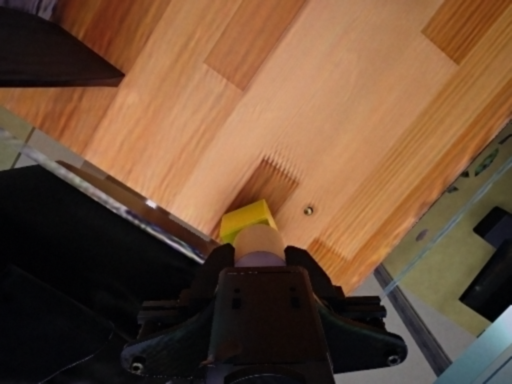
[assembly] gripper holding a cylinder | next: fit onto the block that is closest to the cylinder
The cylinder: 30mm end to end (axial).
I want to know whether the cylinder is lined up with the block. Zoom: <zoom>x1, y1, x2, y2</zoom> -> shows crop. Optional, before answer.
<zoom>190, 170, 340, 320</zoom>
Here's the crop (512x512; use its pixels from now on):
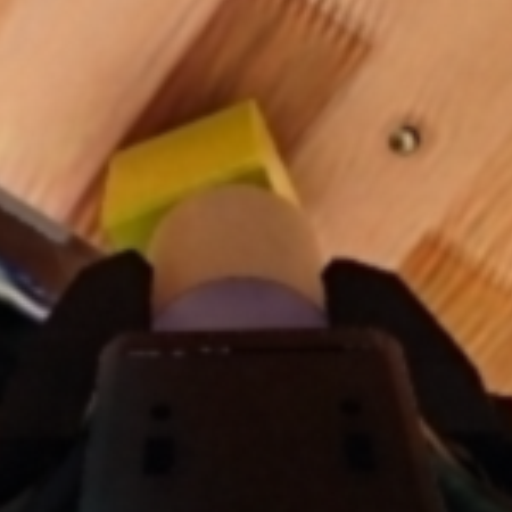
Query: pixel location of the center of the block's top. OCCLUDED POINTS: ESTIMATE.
[211, 258]
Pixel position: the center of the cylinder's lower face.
[235, 262]
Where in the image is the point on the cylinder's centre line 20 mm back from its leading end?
[238, 328]
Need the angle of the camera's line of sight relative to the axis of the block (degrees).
27°
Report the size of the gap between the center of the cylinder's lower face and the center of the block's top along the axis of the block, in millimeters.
6.0 mm
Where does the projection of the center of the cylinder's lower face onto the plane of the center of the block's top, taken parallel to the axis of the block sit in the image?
[234, 246]
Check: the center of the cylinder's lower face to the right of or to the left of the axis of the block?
Right
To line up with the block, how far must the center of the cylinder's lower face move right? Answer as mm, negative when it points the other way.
-4.0
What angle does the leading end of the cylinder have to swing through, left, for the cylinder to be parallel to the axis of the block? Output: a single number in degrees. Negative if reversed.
1
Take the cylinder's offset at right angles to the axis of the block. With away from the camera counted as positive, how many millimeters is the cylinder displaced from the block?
-2.1 mm
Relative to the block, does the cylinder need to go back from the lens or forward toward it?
Back from the lens, 2.1 mm.
